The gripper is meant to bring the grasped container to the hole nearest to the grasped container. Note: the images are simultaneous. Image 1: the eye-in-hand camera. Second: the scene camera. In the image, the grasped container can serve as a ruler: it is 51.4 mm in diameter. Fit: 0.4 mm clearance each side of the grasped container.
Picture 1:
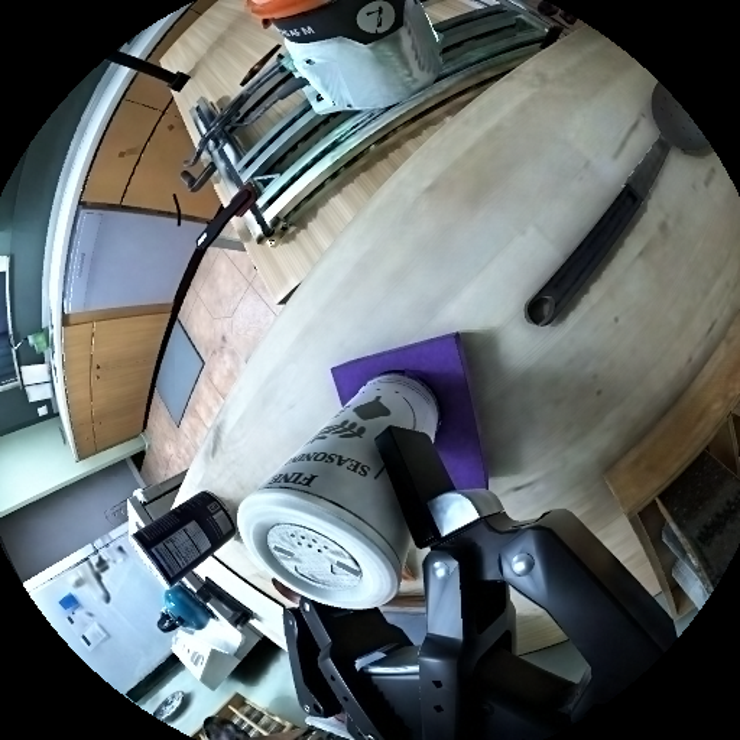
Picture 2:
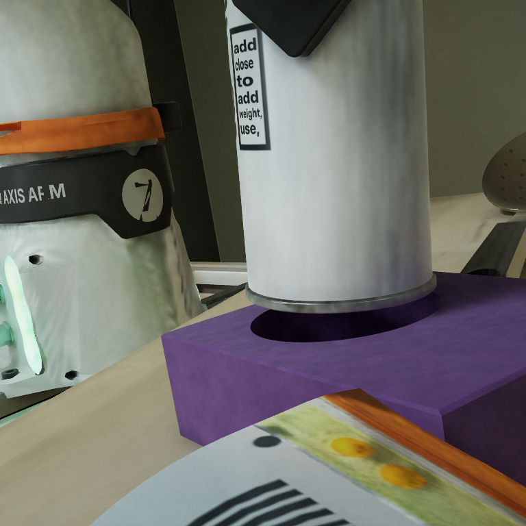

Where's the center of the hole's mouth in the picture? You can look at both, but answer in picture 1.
[399, 411]
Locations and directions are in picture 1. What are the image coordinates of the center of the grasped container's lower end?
[396, 414]
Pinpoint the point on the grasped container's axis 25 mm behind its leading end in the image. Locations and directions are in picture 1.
[385, 433]
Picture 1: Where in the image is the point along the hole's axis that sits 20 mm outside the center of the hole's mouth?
[389, 424]
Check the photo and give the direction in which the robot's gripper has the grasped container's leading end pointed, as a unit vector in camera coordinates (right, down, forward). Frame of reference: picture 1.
[0.29, -0.25, 0.92]
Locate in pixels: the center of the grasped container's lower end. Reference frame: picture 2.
[339, 288]
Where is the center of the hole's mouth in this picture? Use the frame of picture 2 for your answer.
[344, 311]
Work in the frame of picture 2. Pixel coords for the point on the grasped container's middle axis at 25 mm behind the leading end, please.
[334, 196]
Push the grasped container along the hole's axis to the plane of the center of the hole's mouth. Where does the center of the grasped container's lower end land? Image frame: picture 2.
[343, 310]
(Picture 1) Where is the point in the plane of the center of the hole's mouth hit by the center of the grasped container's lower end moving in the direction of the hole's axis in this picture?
[399, 410]
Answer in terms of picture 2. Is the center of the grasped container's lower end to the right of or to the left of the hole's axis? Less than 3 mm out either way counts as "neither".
neither
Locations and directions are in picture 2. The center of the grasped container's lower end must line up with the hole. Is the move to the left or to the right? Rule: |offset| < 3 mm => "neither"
neither
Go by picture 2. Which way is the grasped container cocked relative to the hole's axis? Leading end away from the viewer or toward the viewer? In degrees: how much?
1 degree away
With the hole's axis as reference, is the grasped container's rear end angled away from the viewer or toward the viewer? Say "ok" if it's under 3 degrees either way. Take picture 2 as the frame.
ok
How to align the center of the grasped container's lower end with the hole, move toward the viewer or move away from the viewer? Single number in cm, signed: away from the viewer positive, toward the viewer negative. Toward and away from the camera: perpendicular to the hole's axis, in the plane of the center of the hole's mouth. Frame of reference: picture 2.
-0.1
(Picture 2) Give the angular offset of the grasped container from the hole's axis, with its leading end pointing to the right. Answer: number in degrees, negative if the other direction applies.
-5
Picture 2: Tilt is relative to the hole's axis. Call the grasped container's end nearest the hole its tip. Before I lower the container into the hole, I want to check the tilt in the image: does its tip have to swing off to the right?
Yes
